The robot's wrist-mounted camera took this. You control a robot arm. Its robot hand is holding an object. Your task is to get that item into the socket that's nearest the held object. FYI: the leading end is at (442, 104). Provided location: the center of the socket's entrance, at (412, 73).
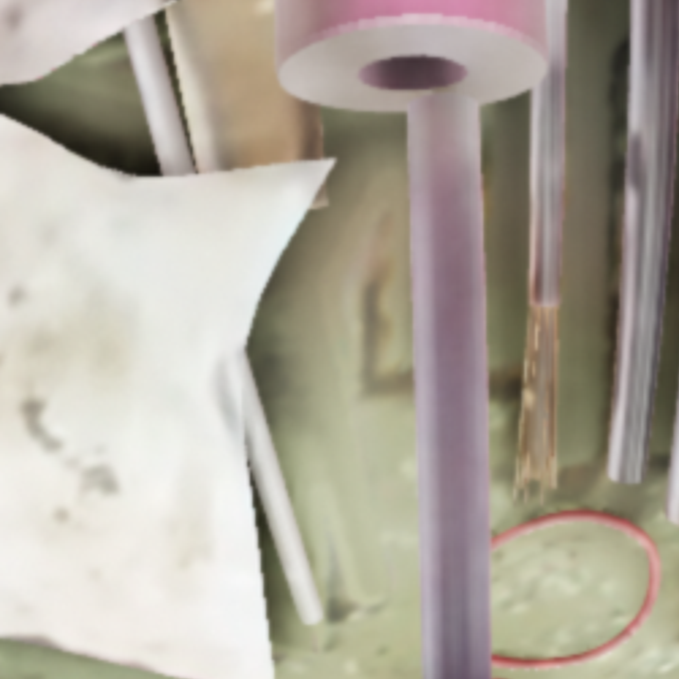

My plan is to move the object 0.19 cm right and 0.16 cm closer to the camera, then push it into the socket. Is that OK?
Not yet. That move goes the wrong way. Move the object 0.19 cm left and 0.16 cm closer to the camera. Then slide it straight in.
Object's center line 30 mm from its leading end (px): (457, 523)
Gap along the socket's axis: 0.19 cm
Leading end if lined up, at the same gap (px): (413, 98)
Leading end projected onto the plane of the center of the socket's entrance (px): (441, 80)
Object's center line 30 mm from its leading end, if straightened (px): (456, 522)
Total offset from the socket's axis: 0.25 cm
